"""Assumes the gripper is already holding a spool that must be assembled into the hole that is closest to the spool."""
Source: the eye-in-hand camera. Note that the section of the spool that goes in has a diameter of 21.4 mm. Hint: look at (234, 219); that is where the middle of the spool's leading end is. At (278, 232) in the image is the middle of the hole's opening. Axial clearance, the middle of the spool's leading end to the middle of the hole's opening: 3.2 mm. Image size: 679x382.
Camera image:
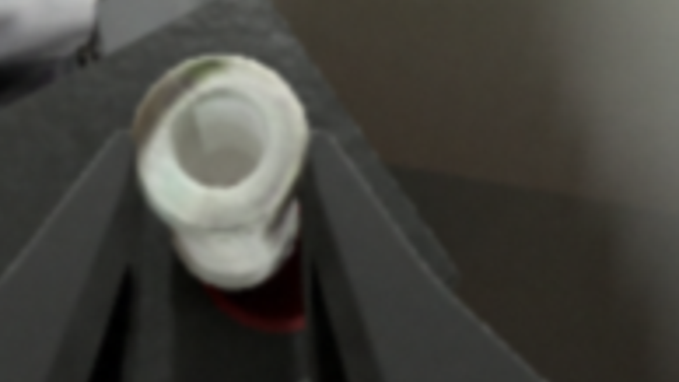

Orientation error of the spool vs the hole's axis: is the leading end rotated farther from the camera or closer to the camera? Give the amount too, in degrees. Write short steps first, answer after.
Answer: If it were straight, the spool would be seen about 18° from end-on
It's seen about 10° from end-on
Its tail end leans 18 - 10 = 8° closer to the camera, so its leading end points farther from the camera
Answer: 8° farther
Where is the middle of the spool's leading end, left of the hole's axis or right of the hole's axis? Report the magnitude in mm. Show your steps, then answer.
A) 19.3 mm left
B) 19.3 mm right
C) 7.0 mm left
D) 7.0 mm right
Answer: Leading end at (234, 219), hole at (278, 232)
Gap along the axis ≈ 3.2 mm
Pushed straight in, it lands at (235, 225)
Its miss has a component of 40.7 px left
Scale that way ≈ 5.84 px/mm
Offset = 40.7 / 5.84 = 7.0 mm
Answer: C
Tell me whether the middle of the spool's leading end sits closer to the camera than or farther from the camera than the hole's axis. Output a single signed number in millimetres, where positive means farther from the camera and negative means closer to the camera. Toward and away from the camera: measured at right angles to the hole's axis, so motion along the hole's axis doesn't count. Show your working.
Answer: Leading end at (234, 219), hole at (278, 232)
Gap along the axis ≈ 3.2 mm
Pushed straight in, it lands at (235, 225)
Its miss has a component of 16.0 px farther from the camera
Scale that way ≈ 6.0 px/mm
Offset = 16.0 / 6.0 = 2.7 mm
Answer: 2.7
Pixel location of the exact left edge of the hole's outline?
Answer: (199, 249)
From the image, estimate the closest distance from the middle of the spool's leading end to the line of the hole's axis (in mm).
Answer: 7.5
